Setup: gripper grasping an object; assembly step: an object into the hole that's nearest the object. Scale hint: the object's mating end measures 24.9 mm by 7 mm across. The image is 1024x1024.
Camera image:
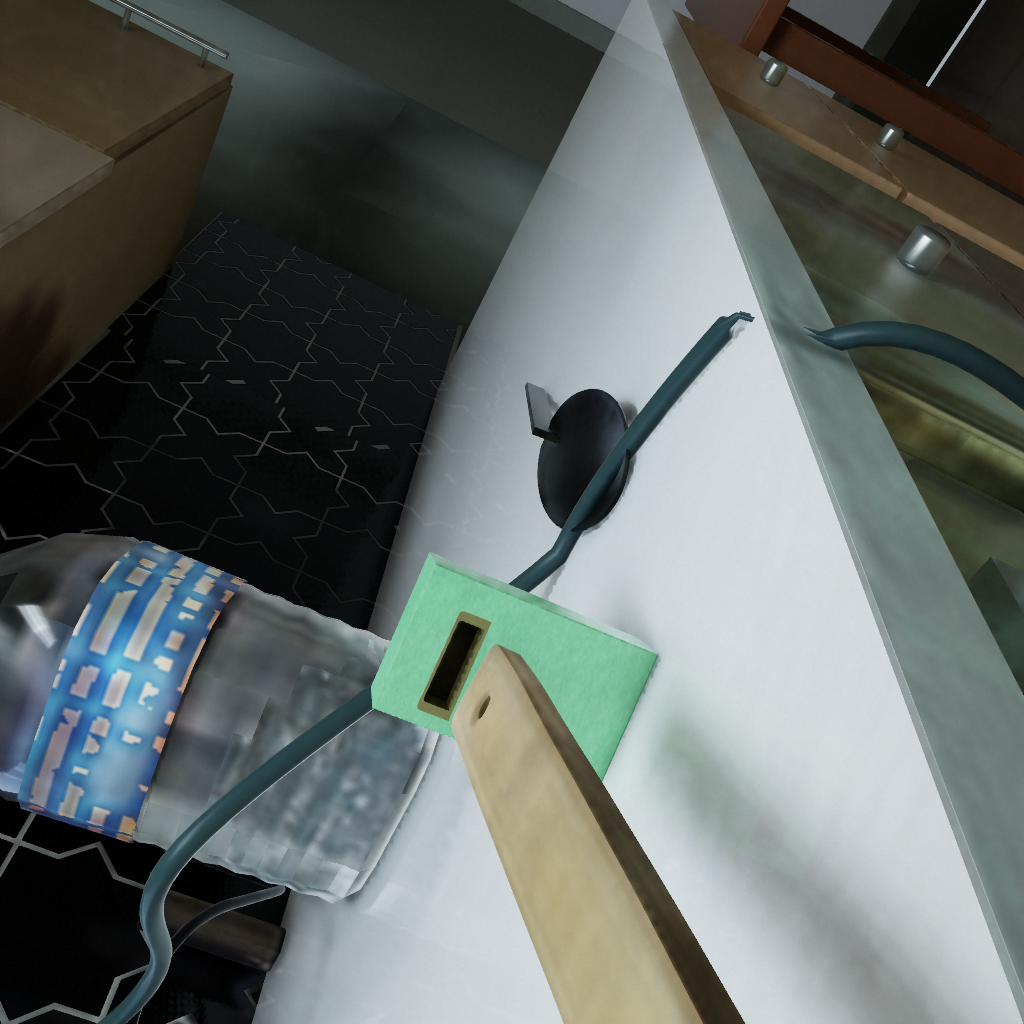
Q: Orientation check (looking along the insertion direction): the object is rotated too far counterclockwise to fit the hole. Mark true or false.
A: False
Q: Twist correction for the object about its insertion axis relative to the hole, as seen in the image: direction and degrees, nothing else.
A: counterclockwise 4.0°
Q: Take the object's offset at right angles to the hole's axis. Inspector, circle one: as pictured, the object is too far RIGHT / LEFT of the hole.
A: Right
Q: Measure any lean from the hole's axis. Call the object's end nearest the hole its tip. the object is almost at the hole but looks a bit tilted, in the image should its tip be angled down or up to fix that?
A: its tip should be angled down.
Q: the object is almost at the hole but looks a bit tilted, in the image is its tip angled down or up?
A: its tip is angled up.
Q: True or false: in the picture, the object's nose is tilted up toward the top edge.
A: True
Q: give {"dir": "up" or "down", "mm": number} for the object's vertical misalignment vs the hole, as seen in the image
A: {"dir": "up", "mm": 5.4}
